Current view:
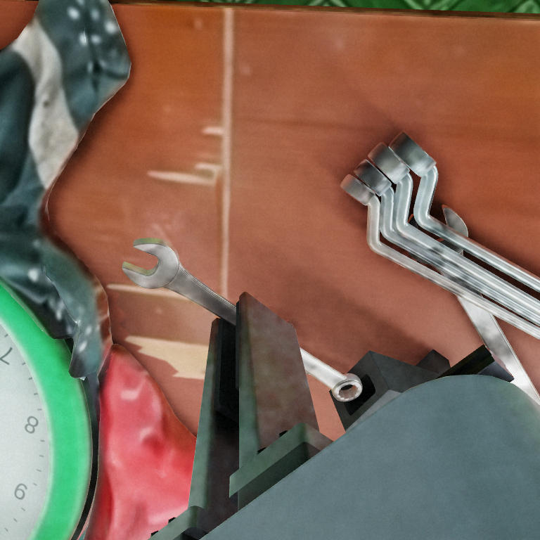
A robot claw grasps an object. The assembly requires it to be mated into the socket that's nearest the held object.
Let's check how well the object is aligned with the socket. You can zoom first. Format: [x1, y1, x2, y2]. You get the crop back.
[280, 320, 400, 440]
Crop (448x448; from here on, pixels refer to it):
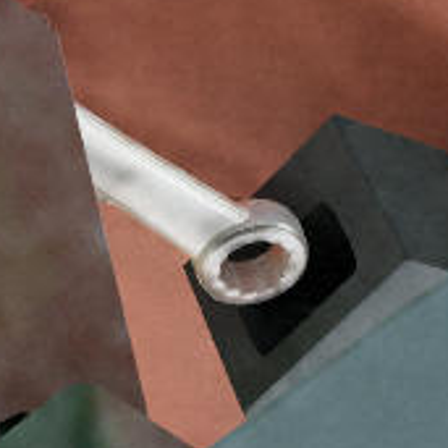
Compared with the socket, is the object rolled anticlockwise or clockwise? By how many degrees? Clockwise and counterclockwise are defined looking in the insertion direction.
1° anticlockwise
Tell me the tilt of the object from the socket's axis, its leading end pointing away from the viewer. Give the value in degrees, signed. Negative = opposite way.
0
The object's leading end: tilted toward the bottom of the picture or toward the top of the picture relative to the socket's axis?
Down
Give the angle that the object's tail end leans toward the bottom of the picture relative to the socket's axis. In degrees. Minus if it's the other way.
-13
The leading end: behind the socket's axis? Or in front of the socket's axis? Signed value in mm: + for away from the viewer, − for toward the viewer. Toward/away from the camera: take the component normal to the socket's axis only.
0.0
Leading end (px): (285, 275)
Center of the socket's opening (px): (293, 279)
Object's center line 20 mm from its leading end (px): (185, 211)
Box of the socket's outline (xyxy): [229, 195, 361, 362]
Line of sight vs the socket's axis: 45°
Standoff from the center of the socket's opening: 1.5 mm
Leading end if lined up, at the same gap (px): (285, 276)
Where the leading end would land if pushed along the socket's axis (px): (293, 277)
